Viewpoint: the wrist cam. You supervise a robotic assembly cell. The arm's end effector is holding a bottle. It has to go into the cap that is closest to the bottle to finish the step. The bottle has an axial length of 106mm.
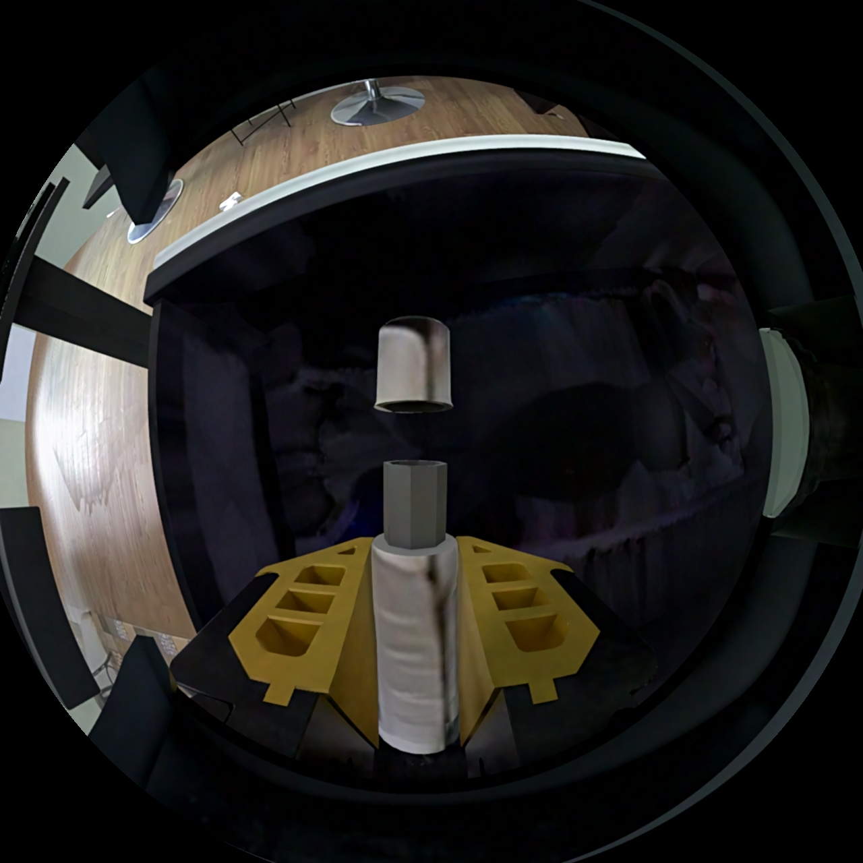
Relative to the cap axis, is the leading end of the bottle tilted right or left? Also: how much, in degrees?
0 degrees

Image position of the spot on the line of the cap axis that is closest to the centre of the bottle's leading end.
(413, 462)

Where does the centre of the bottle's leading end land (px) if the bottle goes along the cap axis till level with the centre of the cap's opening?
(415, 403)

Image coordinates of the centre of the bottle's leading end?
(415, 462)

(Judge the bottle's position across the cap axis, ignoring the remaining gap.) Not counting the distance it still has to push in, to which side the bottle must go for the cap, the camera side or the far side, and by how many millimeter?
To the far side, 7 mm.

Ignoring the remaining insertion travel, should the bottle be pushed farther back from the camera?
Yes.

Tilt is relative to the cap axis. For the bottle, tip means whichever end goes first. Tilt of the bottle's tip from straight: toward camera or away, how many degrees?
Toward, 4°

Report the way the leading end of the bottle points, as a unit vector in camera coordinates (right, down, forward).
[0.01, -1.00, 0.01]

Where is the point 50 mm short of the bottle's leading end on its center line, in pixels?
(416, 622)

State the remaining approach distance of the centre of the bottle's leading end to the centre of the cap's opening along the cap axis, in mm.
16 mm

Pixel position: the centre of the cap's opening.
(413, 407)

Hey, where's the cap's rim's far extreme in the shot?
(413, 412)
